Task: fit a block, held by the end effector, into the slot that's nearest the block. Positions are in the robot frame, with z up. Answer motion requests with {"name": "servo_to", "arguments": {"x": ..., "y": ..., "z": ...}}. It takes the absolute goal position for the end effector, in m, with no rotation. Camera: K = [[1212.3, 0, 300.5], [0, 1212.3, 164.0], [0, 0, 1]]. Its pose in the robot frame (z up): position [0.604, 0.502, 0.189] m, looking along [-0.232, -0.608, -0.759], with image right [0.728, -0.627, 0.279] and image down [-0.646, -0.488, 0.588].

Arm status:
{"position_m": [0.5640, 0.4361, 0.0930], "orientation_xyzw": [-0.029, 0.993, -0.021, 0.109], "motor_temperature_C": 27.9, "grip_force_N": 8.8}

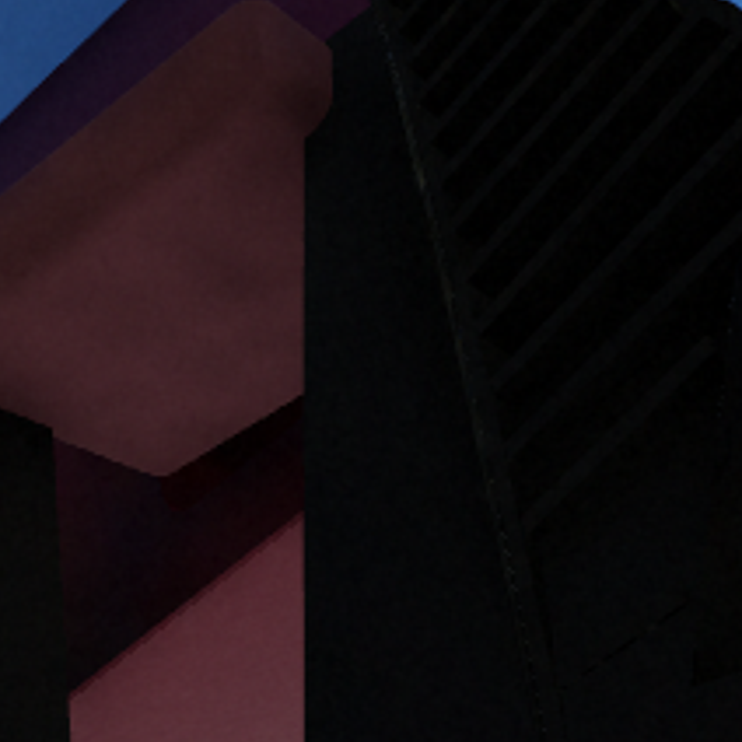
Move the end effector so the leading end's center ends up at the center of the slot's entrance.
{"name": "servo_to", "arguments": {"x": 0.5625, "y": 0.4298, "z": 0.0850}}
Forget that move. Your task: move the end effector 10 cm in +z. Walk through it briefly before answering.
Now at [0.5640, 0.4361, 0.0930]
Move by [0.0000, 0.0000, 0.1000]
x: 0.5640 + 0.0000 = 0.5640
y: 0.4361 + 0.0000 = 0.4361
z: 0.0930 + 0.1000 = 0.1930
Final answer: {"name": "servo_to", "arguments": {"x": 0.5640, "y": 0.4361, "z": 0.1930}}
